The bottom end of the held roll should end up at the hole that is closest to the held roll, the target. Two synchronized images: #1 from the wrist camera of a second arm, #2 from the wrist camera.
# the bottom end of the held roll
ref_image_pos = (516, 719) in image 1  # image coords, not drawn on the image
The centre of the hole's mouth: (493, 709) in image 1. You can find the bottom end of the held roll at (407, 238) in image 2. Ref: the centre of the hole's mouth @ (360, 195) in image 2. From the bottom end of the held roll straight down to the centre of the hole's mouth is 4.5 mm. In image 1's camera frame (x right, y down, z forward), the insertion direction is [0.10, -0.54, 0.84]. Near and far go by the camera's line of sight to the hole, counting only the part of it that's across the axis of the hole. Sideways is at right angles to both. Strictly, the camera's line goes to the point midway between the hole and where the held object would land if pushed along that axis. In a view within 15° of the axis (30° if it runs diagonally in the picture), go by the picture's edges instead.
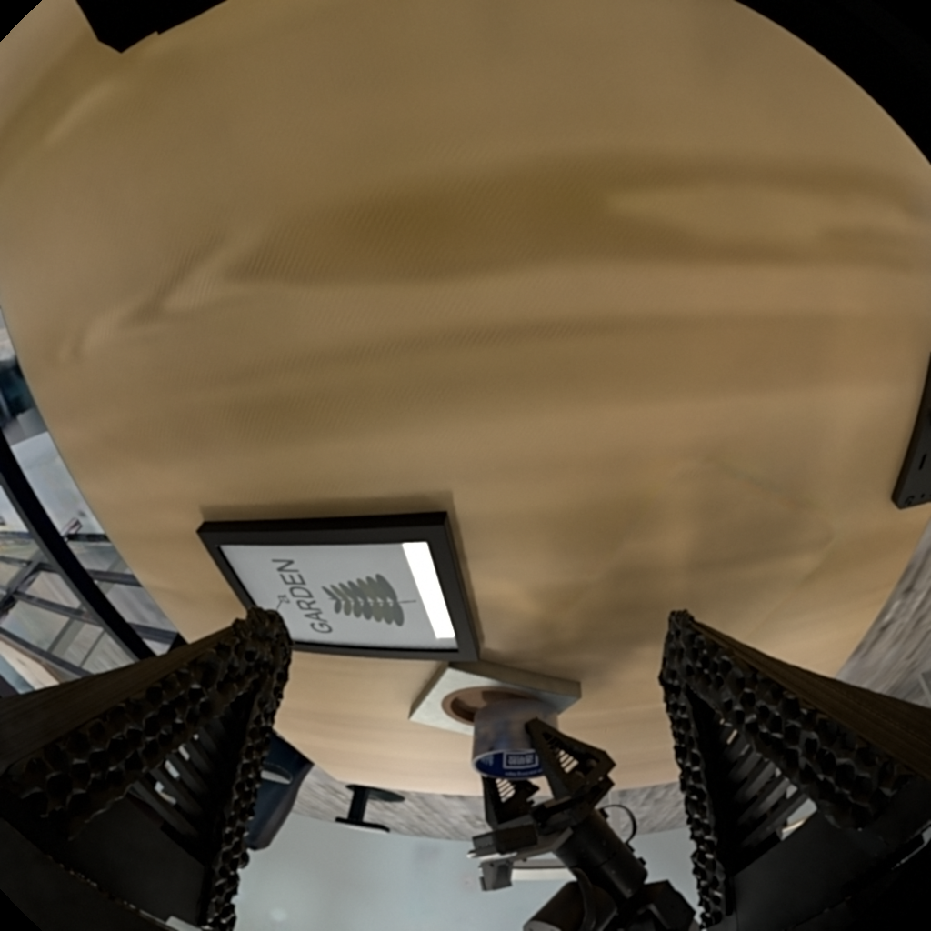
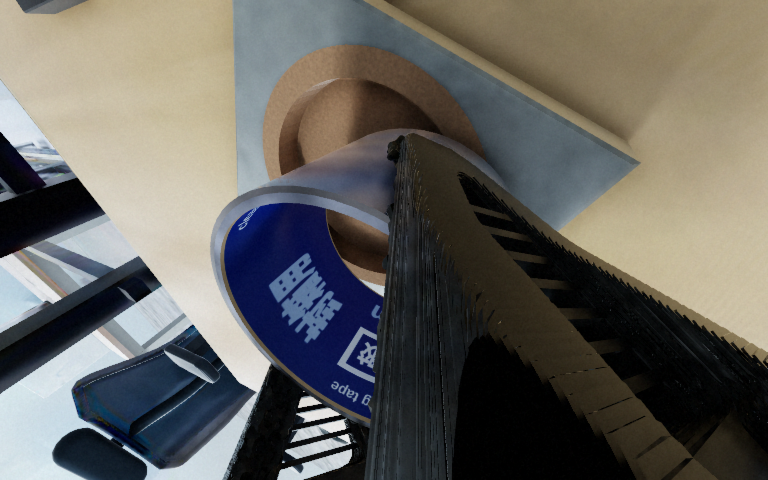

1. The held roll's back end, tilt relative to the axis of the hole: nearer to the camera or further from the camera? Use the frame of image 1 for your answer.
Nearer
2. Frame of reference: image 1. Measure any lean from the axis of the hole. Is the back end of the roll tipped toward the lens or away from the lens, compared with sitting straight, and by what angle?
Toward the lens, 4°
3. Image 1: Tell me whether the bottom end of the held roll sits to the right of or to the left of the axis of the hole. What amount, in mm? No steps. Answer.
23.2 mm right
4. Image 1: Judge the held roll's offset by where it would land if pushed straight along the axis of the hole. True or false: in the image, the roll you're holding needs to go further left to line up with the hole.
True
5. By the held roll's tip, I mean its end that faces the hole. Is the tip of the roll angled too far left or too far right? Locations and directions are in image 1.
Too far left
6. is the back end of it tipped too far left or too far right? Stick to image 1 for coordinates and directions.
right
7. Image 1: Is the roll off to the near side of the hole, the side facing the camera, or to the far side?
far
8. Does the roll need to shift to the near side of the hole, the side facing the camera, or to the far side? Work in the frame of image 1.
near
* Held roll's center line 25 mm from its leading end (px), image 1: (516, 740)
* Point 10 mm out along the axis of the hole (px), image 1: (492, 718)
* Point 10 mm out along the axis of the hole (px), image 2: (348, 206)
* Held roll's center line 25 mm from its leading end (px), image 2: (381, 275)
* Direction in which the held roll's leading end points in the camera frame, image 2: [0.40, -0.50, 0.76]
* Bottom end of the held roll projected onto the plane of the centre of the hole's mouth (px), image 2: (411, 232)
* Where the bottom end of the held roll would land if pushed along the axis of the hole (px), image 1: (516, 715)
